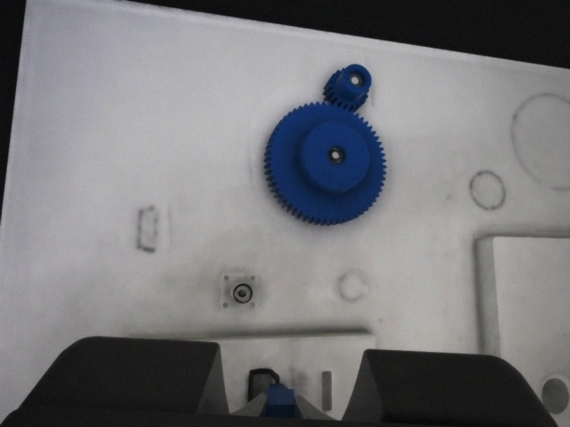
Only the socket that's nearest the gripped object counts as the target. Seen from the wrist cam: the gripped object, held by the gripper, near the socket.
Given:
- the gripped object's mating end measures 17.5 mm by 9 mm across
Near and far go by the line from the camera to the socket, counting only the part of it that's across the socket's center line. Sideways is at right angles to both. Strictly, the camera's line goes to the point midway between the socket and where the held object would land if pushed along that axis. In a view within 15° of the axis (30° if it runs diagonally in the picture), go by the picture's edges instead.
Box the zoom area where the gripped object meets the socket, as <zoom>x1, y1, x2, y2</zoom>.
<zoom>230, 327, 330, 427</zoom>
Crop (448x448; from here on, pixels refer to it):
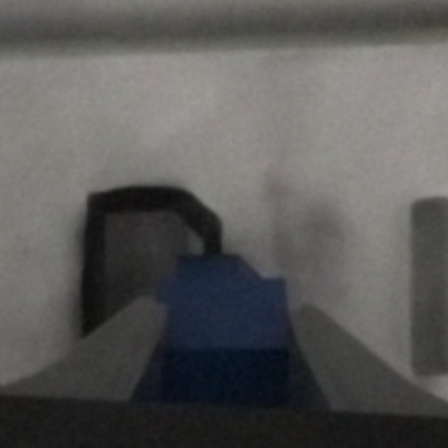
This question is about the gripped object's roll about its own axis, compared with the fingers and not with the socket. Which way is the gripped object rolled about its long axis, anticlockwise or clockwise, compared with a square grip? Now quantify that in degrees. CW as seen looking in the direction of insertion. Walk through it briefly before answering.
Across its leading end, its midline runs from (178, 347) to (270, 346)
Square in the fingers, that would run from (178, 344) to (270, 349)
So it's rolled about 3° anticlockwise
Answer: Anticlockwise, 3°
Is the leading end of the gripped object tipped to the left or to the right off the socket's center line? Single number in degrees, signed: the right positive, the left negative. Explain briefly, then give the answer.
Leading end at (224, 346)
10 mm back along its center line: (223, 394)
If it were straight, that would be at (247, 385)
The difference has a component of 25.8 px to the left
At about 11.41 px/mm, that's 25.8 / 11.41 = 2.3 mm
Its rear end leans asin(2.3 / 10) = 13° that way, so its leading end points to the right
Answer: 13
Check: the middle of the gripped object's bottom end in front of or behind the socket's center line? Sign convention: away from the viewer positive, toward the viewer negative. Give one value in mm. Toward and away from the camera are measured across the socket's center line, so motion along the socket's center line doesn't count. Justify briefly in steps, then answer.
Leading end at (224, 346), socket at (154, 309)
Gap along the axis ≈ 2.5 mm
Pushed straight in, it lands at (219, 337)
Its miss has a component of 60.5 px away from the viewer
Scale that way ≈ 10.2 px/mm
Offset = 60.5 / 10.2 = 5.9 mm
Answer: 5.9
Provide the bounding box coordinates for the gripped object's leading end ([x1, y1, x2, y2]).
[177, 254, 271, 440]
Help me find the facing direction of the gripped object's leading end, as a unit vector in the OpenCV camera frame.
[0.00, 0.07, 1.00]
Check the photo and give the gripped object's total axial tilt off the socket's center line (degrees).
13°
